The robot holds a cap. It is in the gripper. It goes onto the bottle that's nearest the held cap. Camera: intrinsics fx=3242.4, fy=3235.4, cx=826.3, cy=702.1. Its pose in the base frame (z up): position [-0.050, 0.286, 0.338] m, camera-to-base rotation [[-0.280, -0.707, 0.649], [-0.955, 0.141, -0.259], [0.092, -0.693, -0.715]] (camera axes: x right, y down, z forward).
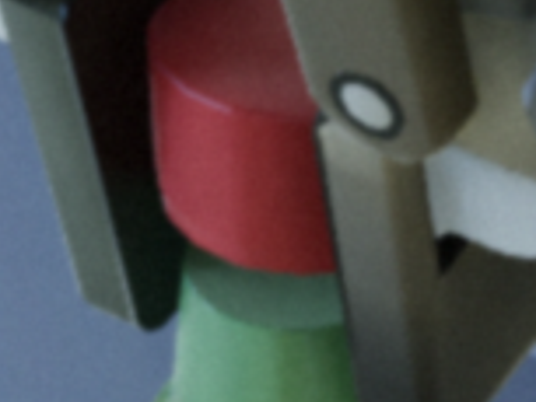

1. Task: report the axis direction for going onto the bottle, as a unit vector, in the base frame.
[0.00, 0.00, -1.00]
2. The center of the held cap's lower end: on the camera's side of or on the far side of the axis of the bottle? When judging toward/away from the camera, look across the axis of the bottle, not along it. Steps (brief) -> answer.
Bottom at (309, 184), bottle at (296, 259)
Gap along the axis ≈ 6.2 mm
Pushed straight on, it lands at (311, 247)
Its miss has a component of 12.3 px away from the camera
Scale that way ≈ 7.84 px/mm
Offset = 12.3 / 7.84 = 1.6 mm
Answer: Far side
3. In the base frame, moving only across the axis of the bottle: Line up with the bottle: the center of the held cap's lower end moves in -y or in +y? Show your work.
Move right ≈ -1.2 mm, along [-0.16, -0.99, 0.00]
Move away from the camera ≈ -1.6 mm, along [0.99, -0.16, 0.00]
y: -1.2 × -0.99 + -1.6 × -0.16 = 1.4 mm
Answer: +y
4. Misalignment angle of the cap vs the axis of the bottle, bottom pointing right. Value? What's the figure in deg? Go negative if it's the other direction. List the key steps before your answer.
Bottom at (309, 184)
10 mm back along its center line: (307, 79)
If it were straight, that would be at (306, 79)
The difference has a component of 1.0 px right
At about 13.27 px/mm, that's 1.0 / 13.27 = 0.1 mm
Its back end leans asin(0.1 / 10) = 1° that way, so its bottom points left
Answer: -1
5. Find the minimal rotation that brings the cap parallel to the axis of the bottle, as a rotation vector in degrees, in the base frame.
[0, 0, 0]
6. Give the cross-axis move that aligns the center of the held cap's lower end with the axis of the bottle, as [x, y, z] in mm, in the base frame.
[-1.4, 1.5, 0.0]
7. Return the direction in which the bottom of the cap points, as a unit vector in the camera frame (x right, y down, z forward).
[-0.10, 0.69, 0.71]
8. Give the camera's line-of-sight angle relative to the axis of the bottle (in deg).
52
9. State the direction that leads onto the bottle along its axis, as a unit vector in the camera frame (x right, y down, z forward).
[-0.09, 0.69, 0.71]
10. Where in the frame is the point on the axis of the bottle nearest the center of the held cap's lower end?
(294, 197)
